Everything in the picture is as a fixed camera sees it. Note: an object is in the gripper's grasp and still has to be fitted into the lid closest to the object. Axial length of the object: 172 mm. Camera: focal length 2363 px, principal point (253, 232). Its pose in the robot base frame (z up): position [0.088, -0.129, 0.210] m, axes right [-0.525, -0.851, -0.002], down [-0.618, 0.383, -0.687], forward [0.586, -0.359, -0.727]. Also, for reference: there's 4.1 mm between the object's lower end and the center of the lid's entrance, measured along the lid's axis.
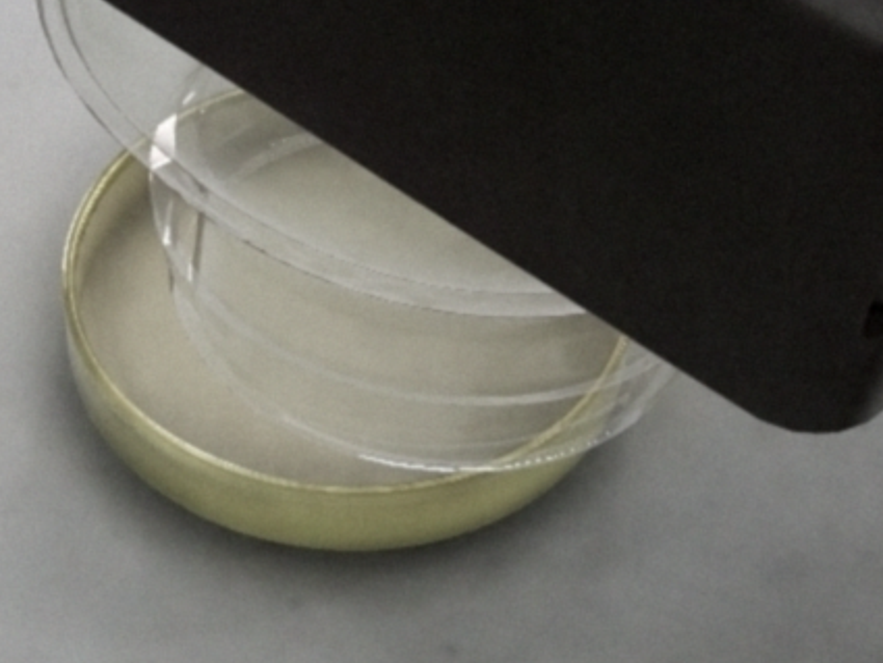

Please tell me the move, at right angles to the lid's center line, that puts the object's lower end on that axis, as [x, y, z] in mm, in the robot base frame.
[10.3, 4.0, 0.0]

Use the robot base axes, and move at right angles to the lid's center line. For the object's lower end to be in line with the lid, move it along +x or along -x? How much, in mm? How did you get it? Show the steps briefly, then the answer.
Move right ≈ -9.4 mm, along [-0.59, -0.81, 0.00]
Move farther from the camera ≈ 5.9 mm, along [0.81, -0.59, 0.00]
x: -9.4 × -0.59 + 5.9 × 0.81 = 10.3 mm
Answer: +x, 10.3 mm

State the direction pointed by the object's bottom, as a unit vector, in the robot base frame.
[-0.04, 0.11, -0.99]

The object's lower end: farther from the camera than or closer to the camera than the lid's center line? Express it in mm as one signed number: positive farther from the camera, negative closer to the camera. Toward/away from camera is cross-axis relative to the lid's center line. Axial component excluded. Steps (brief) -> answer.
Bottom at (430, 285), lid at (348, 266)
Gap along the axis ≈ 4.1 mm
Pushed straight in, it lands at (428, 309)
Its miss has a component of 38.5 px closer to the camera
Scale that way ≈ 6.51 px/mm
Offset = 38.5 / 6.51 = 5.9 mm
Answer: -5.9

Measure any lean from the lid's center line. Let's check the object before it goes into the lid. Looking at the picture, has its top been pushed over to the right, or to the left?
Right

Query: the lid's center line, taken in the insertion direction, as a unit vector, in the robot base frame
[0.00, 0.00, -1.00]

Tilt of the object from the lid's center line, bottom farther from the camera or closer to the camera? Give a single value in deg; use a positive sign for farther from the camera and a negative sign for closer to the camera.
-6

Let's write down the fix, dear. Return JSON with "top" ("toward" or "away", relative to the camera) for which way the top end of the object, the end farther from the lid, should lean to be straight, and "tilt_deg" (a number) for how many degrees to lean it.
{"top": "toward", "tilt_deg": 6}

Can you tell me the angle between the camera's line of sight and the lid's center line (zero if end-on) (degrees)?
43°

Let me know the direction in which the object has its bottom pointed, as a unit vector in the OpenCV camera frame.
[-0.07, 0.75, 0.66]

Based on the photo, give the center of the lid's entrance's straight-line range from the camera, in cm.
27.2 cm

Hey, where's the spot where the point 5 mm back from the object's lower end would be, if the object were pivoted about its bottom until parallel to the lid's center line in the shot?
(432, 255)

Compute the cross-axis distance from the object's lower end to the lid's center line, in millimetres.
11.1 mm
